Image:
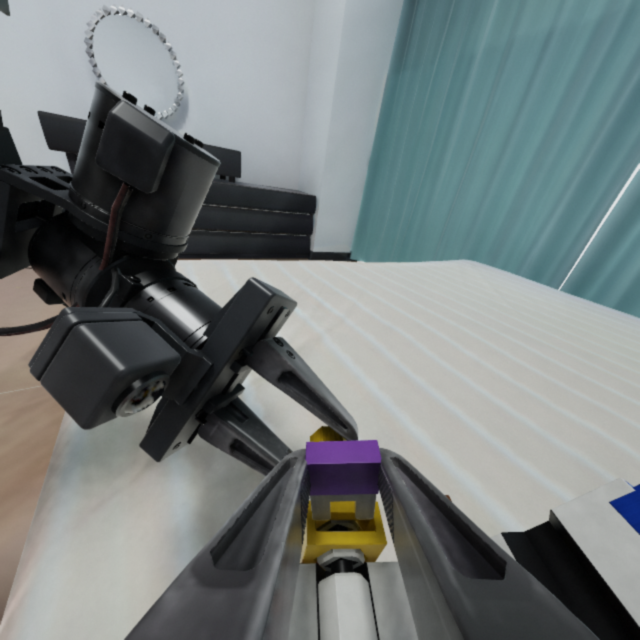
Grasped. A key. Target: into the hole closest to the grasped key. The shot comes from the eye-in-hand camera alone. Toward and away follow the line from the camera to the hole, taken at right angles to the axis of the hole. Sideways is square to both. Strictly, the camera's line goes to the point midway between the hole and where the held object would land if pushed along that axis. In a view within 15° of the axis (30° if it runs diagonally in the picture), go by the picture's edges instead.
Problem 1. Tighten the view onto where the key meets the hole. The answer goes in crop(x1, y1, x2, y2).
crop(310, 420, 450, 560)
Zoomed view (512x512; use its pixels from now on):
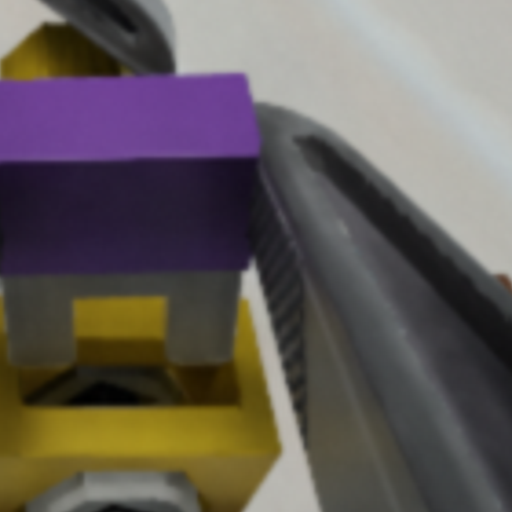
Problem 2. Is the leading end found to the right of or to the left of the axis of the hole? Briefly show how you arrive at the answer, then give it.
Leading end at (119, 356), hole at (129, 373)
Gap along the axis ≈ 3.2 mm
Pushed straight in, it lands at (114, 370)
Its miss has a component of 16.1 px to the left
Scale that way ≈ 9.9 px/mm
Offset = 16.1 / 9.9 = 1.6 mm
=> left
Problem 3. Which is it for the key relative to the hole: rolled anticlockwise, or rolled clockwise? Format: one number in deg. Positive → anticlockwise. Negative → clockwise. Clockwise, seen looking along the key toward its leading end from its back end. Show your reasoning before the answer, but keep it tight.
Across its leading end, its midline runs from (18, 358) to (221, 354)
Matched to the hole, that would run from (18, 366) to (220, 346)
So it's rolled about 3° clockwise
=> -3
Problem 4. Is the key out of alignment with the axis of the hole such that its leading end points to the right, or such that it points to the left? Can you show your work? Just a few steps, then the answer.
Leading end at (119, 356)
30 mm back along its center line: (119, 197)
If it were straight, that would be at (183, 203)
The difference has a component of 61.0 px to the left
At about 11.4 px/mm, that's 61.0 / 11.4 = 5.4 mm
Its back end leans asin(5.4 / 30) = 10° that way, so its leading end points to the right
=> right
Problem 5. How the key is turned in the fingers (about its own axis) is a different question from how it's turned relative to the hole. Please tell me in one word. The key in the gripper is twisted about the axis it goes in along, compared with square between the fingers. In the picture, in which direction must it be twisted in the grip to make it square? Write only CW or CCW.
CW
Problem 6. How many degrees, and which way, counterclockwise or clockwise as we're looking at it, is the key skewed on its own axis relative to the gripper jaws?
2 degrees counterclockwise
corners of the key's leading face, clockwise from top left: (18, 344), (219, 340), (224, 368), (18, 373)
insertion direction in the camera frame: [-0.16, 0.86, 0.48]
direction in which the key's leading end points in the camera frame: [0.04, 0.88, 0.47]
